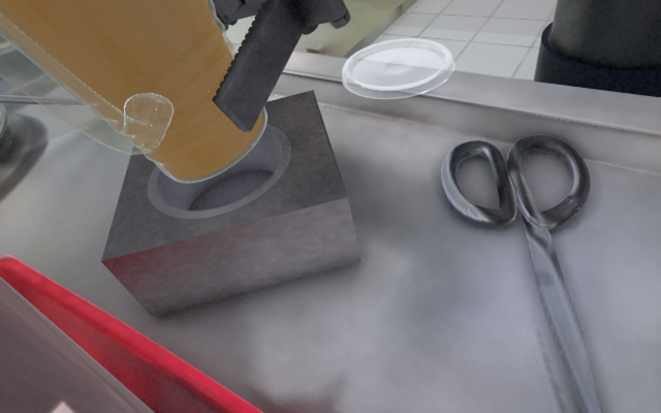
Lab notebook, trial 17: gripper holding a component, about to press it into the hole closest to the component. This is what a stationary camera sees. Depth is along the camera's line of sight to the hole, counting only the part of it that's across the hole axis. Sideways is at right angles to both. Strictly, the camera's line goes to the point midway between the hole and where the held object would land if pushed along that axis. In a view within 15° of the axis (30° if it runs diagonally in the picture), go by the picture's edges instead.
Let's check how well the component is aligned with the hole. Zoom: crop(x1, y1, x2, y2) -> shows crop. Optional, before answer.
crop(30, 0, 380, 350)
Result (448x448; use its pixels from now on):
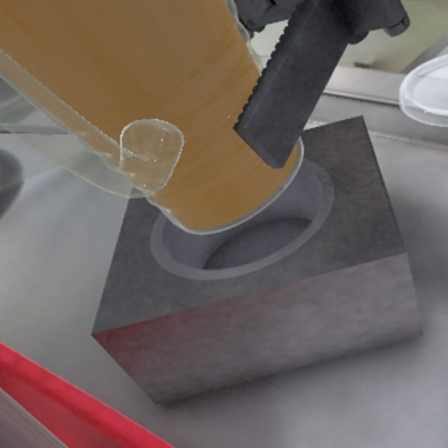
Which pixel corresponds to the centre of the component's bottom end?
(240, 181)
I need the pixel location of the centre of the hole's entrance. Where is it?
(242, 210)
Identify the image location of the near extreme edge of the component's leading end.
(256, 217)
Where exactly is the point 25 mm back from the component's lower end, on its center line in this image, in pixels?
(204, 135)
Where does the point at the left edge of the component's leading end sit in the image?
(177, 221)
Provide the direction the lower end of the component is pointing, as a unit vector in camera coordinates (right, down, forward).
[0.38, 0.62, 0.69]
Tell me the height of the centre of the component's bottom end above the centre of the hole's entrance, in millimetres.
8.8
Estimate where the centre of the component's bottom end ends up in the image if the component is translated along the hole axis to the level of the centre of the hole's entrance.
(247, 197)
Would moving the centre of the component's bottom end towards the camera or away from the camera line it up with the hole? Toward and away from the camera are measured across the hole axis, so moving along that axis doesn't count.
towards
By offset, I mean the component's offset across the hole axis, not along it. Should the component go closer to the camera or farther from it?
Closer
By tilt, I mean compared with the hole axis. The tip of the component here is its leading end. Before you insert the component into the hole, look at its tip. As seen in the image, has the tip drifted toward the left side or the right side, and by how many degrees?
The right side, 12 degrees
